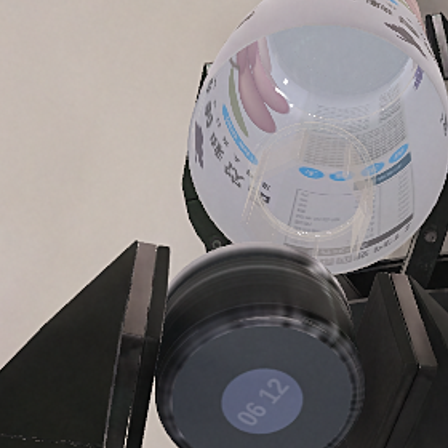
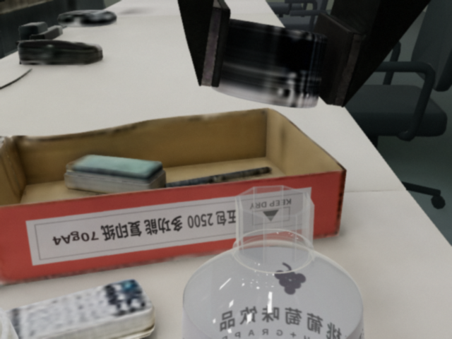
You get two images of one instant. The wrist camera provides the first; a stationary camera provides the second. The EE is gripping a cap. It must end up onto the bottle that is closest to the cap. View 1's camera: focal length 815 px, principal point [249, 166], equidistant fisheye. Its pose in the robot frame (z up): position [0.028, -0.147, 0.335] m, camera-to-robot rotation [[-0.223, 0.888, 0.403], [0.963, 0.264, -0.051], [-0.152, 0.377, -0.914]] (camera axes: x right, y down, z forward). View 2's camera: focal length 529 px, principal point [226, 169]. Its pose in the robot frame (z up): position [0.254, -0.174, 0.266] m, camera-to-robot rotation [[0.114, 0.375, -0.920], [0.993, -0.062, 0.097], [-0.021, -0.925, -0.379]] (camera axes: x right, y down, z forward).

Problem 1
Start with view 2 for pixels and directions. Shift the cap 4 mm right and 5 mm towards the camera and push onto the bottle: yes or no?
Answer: No. That move goes the wrong way. Swing the cap's tail end 10° left and 8° towards the camera, pivoting on its leading end. Shift the cap 4 mm right and 5 mm away from the camera. Then slide it straight on.
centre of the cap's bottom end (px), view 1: [252, 329]
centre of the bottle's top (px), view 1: [305, 218]
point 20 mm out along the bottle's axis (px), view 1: [295, 268]
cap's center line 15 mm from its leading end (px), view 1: [260, 382]
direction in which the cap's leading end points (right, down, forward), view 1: [-0.07, -0.33, 0.94]
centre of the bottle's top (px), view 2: [274, 200]
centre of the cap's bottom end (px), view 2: [263, 96]
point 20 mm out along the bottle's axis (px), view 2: [275, 142]
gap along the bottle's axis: 36 mm
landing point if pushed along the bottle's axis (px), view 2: [262, 206]
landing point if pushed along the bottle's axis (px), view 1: [279, 230]
